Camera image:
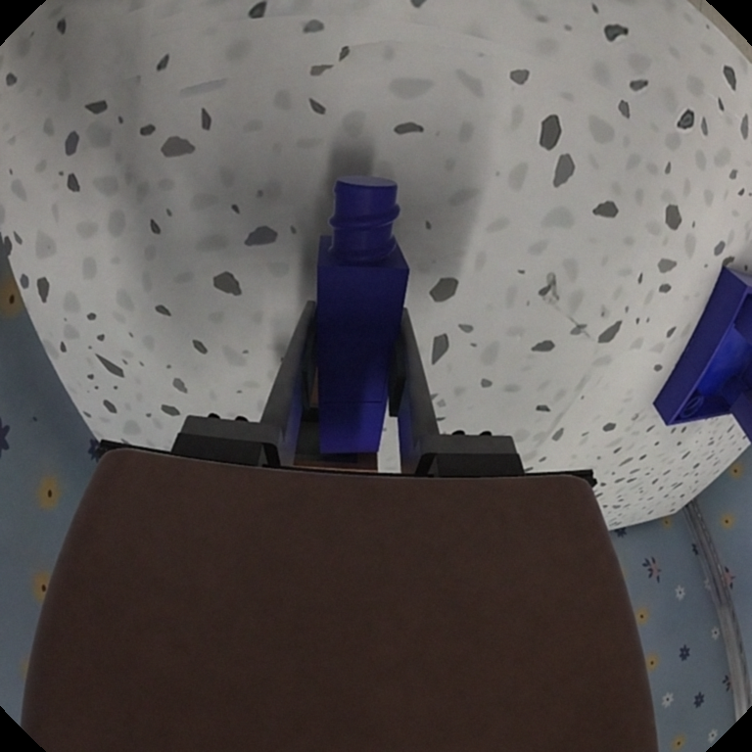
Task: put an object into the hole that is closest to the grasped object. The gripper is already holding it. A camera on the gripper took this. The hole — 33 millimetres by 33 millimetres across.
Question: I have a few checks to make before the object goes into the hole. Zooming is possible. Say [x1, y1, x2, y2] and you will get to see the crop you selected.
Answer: [170, 220, 490, 540]
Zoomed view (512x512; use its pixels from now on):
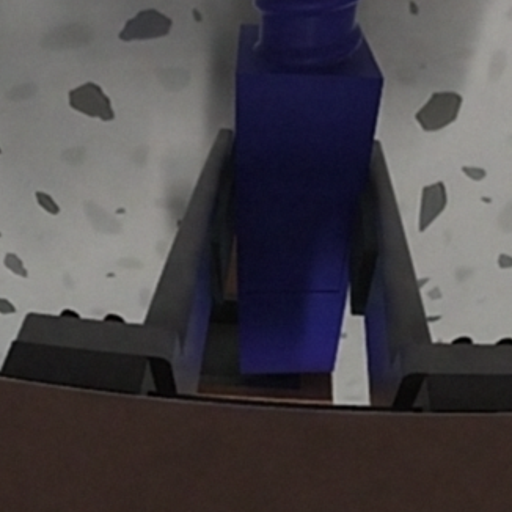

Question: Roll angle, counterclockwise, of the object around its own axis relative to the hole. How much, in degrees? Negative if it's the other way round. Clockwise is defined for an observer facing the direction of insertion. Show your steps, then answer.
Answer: Across its leading end, its midline runs from [240, 337] to [328, 335]
Matched to the hole, that would run from [240, 334] to [328, 338]
So it's rolled about 5° counterclockwise
Final answer: 5

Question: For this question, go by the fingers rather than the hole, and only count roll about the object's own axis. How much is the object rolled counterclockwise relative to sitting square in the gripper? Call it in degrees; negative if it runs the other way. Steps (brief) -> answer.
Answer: Across its leading end, its midline runs from [240, 337] to [328, 335]
Square in the fingers, that would run from [240, 333] to [328, 339]
So it's rolled about 6° counterclockwise
Final answer: 6

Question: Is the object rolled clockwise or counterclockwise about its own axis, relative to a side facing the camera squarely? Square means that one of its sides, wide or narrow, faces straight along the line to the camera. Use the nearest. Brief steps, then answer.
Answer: Across its leading end, its midline runs from [240, 337] to [328, 335]
Square to the camera, that would run from [240, 333] to [328, 339]
So it's rolled about 6° counterclockwise
Final answer: counterclockwise
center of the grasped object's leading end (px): [284, 336]
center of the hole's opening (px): [242, 337]
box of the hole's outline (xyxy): [186, 298, 291, 380]
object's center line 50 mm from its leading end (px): [292, 220]
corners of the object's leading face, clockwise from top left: [240, 304], [324, 303], [333, 371], [240, 373]
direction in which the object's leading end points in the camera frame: [-0.10, 0.74, 0.67]
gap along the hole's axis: 1.9 mm
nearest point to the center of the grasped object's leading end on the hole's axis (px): [241, 333]
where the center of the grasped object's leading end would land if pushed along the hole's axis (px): [284, 340]
